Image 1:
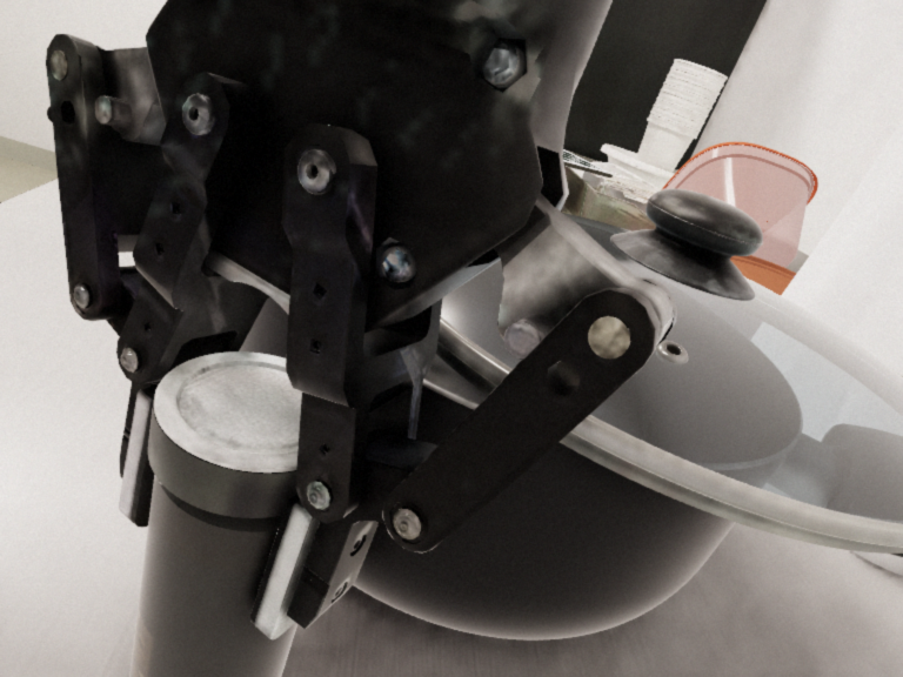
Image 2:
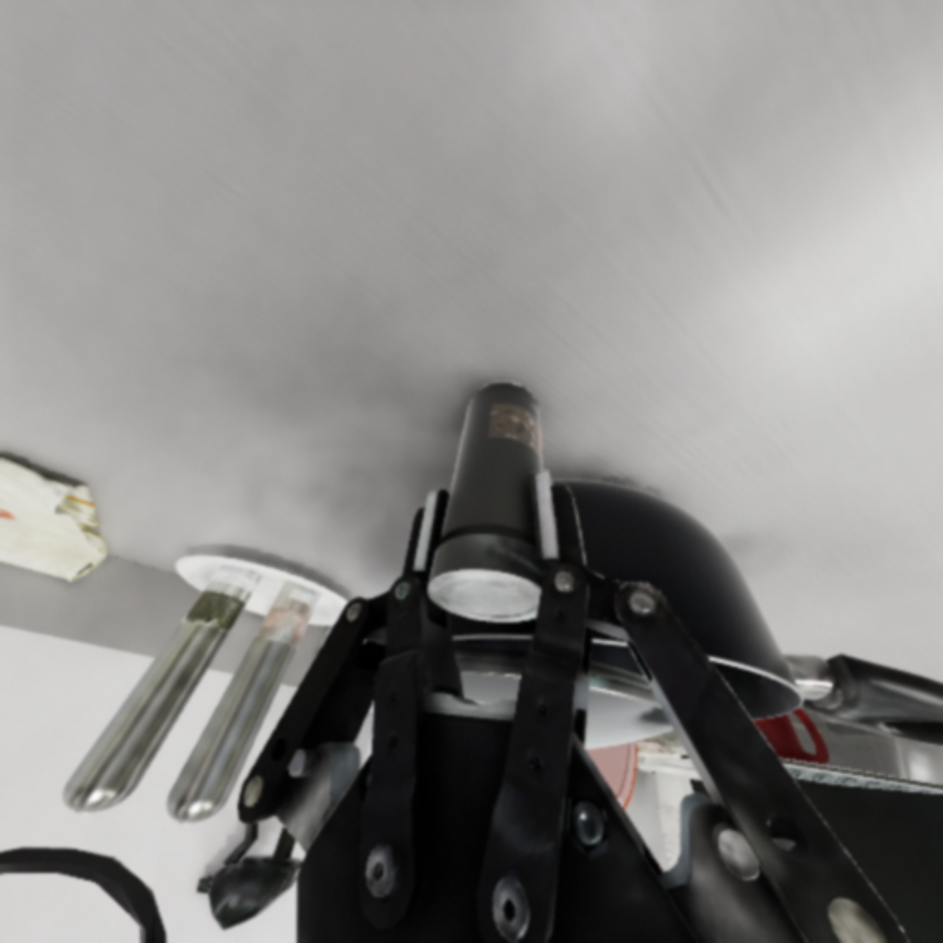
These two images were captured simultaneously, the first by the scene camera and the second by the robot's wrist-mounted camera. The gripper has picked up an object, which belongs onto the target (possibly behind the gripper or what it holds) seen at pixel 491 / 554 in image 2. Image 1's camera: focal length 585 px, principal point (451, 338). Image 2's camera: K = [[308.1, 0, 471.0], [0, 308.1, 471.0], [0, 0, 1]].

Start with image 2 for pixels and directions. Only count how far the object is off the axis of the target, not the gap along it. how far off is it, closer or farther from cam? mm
closer, 1.9 mm
